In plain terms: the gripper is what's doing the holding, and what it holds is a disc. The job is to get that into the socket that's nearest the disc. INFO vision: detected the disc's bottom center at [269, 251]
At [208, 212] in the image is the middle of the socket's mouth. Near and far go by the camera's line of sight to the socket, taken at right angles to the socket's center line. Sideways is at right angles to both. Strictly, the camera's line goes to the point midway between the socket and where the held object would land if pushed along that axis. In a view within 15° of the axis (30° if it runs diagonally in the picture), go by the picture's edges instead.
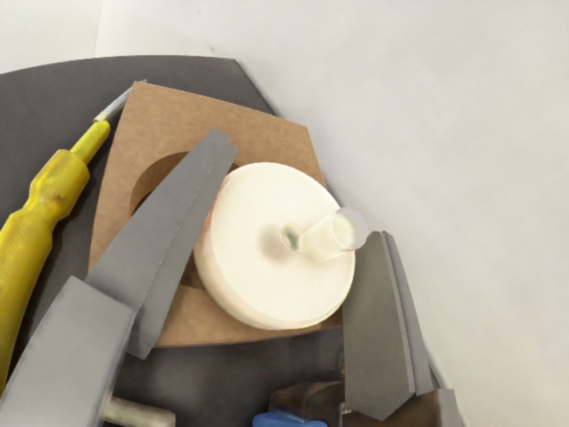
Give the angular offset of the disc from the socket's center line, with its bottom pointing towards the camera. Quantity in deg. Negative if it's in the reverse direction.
-5
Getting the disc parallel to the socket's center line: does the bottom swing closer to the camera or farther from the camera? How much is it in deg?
closer, 5°
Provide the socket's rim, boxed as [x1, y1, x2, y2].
[128, 151, 277, 290]
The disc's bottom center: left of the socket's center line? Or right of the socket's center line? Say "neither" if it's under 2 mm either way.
right
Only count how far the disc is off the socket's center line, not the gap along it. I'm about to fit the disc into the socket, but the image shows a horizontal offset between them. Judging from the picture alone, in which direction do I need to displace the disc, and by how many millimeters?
Left, 19.1 mm.
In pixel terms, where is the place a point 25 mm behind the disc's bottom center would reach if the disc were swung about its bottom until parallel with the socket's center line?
[328, 203]
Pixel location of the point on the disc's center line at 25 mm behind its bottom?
[327, 214]
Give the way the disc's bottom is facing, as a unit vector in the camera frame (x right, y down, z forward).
[-0.49, 0.39, 0.78]
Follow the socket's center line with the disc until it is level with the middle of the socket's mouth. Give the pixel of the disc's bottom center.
[263, 255]
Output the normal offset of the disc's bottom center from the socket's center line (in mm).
19.2 mm
